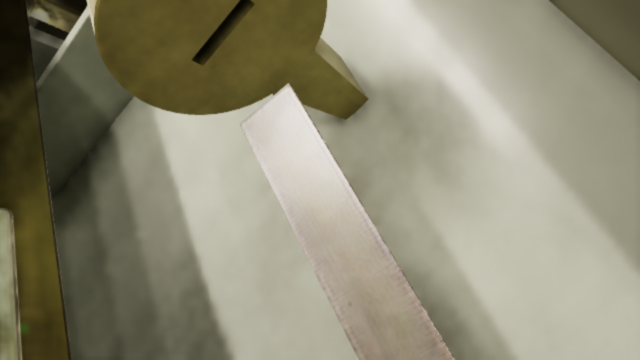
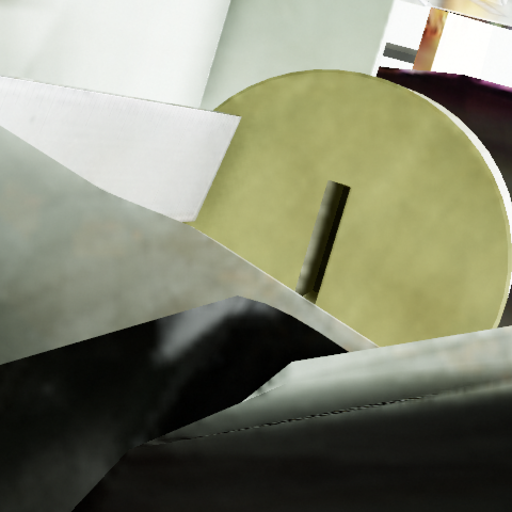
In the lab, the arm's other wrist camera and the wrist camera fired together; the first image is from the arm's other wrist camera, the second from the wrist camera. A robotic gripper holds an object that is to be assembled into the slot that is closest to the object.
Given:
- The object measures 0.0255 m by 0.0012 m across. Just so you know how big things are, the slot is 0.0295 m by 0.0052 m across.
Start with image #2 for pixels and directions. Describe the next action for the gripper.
Tilt the object's tail end 6° right and 2° toward the bottom of the picture, pivoting on its leading end. Roll it 8° counterclockwise, as seen from its tail end. Shift the object 19.8 mm right and 17.5 mm toward the bottom of the picture. Then push it straight in.
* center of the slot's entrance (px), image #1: (222, 32)
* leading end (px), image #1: (264, 104)
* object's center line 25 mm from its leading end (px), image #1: (292, 155)
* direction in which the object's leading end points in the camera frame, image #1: [-0.45, -0.80, 0.40]
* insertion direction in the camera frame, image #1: [-0.39, -0.78, 0.49]
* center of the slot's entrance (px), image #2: (320, 246)
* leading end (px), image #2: (216, 168)
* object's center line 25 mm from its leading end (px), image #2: (167, 166)
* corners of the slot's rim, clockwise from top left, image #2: (328, 179), (350, 186), (312, 312), (290, 304)
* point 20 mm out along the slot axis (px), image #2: (300, 254)
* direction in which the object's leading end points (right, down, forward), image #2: [0.50, 0.07, 0.86]
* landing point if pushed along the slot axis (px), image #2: (233, 167)
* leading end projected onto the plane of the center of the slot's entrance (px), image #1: (252, 79)
